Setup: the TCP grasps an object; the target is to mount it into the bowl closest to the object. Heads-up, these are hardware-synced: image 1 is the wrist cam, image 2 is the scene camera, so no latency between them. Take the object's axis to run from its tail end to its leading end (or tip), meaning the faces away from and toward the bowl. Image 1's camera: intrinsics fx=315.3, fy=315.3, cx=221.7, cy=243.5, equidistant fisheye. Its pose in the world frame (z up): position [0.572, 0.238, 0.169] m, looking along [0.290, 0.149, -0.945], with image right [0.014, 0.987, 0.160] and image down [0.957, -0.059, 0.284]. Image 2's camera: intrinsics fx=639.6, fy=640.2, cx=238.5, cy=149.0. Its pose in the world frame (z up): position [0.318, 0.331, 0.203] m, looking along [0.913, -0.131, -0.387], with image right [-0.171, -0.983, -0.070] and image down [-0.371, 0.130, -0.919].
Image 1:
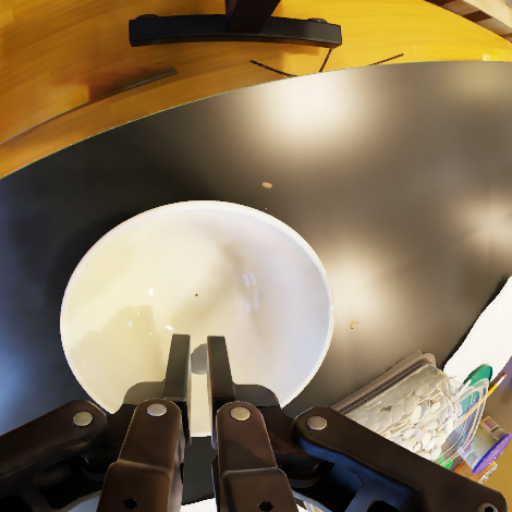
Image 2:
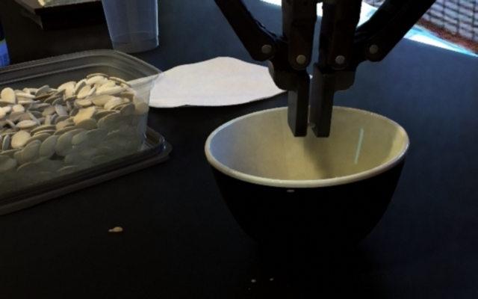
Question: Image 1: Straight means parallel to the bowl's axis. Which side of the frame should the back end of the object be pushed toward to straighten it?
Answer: Right

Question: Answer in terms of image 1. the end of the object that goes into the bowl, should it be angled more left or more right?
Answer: left

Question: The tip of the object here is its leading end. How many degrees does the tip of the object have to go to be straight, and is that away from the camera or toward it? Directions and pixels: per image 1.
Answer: 17.2°, away from the camera

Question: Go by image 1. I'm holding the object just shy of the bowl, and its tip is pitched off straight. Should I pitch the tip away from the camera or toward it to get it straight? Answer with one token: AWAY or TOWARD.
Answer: AWAY

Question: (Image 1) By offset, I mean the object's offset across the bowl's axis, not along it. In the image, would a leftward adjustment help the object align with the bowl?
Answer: No

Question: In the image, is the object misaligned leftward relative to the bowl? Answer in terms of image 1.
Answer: Yes
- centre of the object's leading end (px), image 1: (203, 357)
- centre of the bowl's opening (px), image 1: (203, 347)
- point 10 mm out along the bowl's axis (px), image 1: (205, 362)
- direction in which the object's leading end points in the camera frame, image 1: [-0.12, -0.56, 0.82]
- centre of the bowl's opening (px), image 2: (305, 137)
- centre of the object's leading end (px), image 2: (305, 128)
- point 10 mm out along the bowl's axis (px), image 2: (304, 121)
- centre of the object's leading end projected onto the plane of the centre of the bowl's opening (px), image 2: (305, 137)
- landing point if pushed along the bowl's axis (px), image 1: (201, 348)

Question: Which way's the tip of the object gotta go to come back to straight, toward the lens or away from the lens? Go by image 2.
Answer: Away
